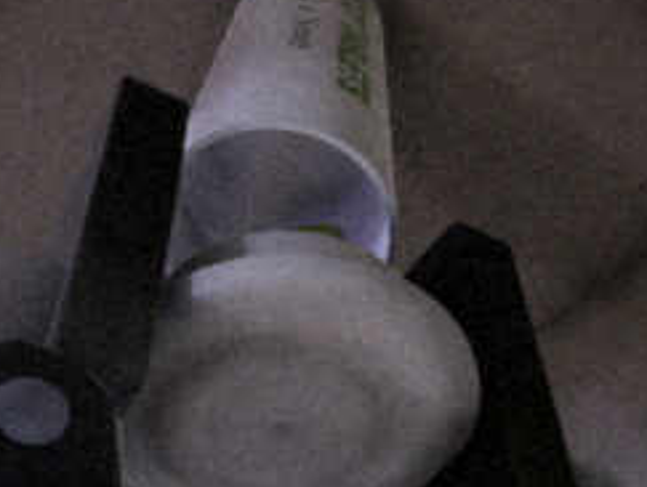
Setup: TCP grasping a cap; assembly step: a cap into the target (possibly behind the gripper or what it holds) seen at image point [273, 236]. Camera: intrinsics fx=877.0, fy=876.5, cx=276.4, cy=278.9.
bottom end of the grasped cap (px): [283, 340]
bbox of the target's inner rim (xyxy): [158, 128, 390, 330]
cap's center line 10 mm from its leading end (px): [286, 417]
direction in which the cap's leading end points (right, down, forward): [-0.02, -0.64, 0.77]
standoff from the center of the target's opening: 21 mm
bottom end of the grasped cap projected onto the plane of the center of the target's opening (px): [296, 234]
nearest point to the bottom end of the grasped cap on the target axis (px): [255, 342]

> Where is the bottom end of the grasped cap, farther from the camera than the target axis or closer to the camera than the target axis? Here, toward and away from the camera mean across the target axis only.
closer

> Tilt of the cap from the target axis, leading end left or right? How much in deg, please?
left, 7 degrees

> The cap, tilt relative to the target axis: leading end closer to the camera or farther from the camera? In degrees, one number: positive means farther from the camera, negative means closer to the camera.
-7
